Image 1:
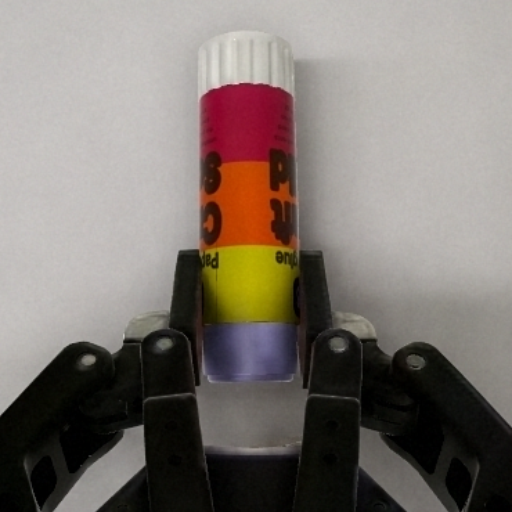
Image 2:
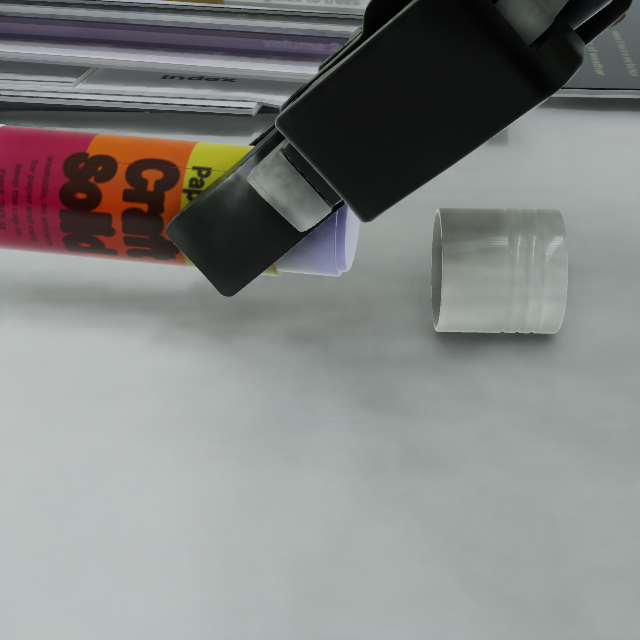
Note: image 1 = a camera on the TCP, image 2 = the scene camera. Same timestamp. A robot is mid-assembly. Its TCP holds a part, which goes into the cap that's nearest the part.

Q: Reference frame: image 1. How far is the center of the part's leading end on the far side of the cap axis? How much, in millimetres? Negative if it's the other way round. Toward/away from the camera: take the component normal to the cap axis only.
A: -13.7
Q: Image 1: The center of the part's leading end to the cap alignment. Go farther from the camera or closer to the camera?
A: Farther
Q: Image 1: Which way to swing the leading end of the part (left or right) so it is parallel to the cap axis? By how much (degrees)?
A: Right, 11°
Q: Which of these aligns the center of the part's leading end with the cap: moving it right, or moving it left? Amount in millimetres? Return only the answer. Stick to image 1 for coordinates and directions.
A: Right, 3.7 mm
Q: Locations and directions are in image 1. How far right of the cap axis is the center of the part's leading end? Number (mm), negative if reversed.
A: -3.7
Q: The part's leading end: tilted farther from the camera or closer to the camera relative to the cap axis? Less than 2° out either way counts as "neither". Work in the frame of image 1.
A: neither
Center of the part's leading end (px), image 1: (250, 381)
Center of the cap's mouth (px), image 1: (276, 443)
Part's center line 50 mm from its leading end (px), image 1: (248, 210)
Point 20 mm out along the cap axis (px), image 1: (263, 379)
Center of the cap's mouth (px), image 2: (436, 269)
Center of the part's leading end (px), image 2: (353, 219)
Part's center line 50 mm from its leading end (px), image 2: (141, 199)
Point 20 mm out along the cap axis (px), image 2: (351, 269)
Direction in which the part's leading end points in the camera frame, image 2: [0.98, 0.10, -0.15]
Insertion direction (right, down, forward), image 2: [1.00, 0.01, 0.01]
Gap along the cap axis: 19.8 mm
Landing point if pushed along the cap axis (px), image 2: (440, 219)
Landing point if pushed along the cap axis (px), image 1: (264, 449)
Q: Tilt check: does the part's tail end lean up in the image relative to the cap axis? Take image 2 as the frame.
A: Yes
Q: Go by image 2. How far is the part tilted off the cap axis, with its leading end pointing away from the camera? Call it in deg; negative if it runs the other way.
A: -10
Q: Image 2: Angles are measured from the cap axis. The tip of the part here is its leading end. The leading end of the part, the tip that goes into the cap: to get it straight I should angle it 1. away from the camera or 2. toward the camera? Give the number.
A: 1
